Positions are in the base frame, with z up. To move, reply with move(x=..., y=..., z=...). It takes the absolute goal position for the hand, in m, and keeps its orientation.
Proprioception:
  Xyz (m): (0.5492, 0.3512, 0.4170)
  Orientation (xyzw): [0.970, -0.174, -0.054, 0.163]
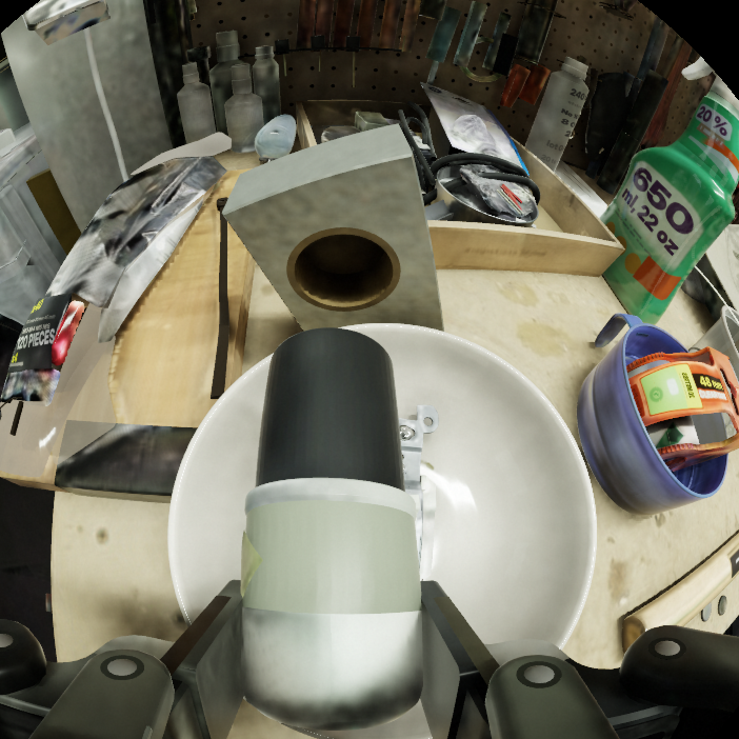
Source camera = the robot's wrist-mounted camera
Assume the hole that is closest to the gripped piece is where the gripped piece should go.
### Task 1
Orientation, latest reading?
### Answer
[0.970, -0.174, -0.054, 0.163]
